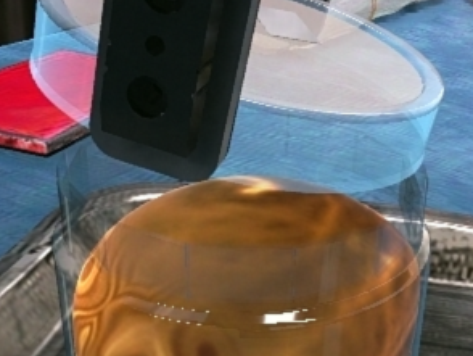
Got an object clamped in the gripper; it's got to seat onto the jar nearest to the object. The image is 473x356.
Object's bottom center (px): (237, 95)
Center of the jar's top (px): (245, 168)
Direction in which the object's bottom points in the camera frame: [-0.27, 0.81, 0.52]
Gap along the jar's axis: 14.2 mm
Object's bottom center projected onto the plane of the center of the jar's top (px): (237, 158)
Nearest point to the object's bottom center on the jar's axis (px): (245, 104)

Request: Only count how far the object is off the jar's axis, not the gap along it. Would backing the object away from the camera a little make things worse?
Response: Yes

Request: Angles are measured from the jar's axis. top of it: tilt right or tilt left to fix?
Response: left

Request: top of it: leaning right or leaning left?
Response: right

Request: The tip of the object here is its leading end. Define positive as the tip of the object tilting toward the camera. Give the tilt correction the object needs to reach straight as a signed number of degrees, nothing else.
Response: 2

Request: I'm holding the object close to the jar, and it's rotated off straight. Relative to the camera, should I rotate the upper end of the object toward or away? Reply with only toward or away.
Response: away
